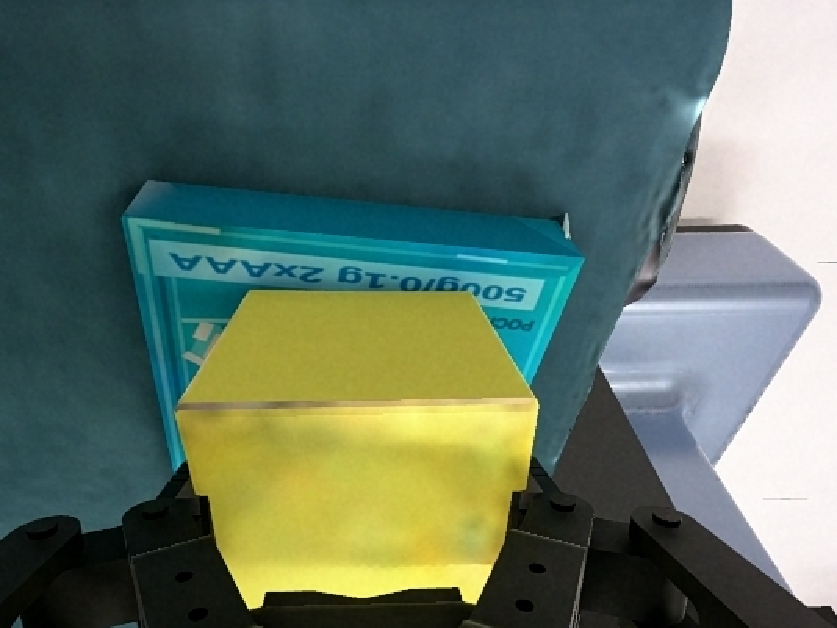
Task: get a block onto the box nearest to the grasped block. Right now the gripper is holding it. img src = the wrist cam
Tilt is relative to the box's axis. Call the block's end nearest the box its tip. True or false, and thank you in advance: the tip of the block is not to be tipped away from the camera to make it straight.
True

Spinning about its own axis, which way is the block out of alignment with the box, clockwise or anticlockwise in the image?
It's out anticlockwise.

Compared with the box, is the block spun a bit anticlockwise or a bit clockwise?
anticlockwise

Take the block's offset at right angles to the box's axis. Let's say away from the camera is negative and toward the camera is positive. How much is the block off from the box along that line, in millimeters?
+30.7 mm

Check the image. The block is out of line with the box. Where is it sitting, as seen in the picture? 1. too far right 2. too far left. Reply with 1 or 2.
1

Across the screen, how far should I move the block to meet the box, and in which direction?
6.8 mm to the left
